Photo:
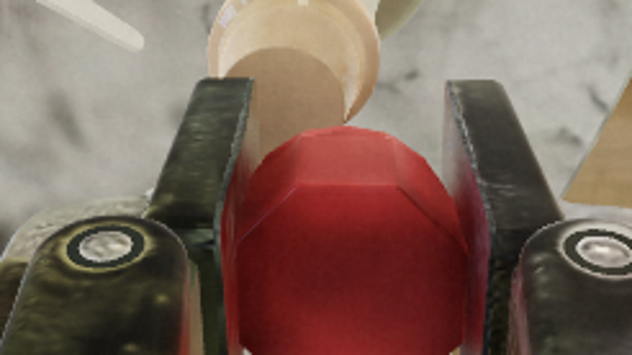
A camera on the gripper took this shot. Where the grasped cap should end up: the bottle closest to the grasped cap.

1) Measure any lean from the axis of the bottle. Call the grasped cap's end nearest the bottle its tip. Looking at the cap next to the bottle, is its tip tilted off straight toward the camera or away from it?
Its tip is tilted off away from the camera.
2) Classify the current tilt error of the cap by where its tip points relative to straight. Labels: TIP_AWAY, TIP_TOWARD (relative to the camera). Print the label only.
TIP_AWAY
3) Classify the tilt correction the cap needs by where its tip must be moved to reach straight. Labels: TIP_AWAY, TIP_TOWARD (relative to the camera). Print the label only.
TIP_TOWARD
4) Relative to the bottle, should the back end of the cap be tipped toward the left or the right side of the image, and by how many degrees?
Toward the left side, 3 degrees
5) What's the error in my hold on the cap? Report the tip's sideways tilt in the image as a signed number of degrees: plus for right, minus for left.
-3°
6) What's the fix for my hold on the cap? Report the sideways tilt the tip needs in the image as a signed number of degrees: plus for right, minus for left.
3°
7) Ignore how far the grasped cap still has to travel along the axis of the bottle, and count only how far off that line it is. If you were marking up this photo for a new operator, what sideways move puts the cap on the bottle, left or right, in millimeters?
Left, 10 mm
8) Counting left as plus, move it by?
10 mm
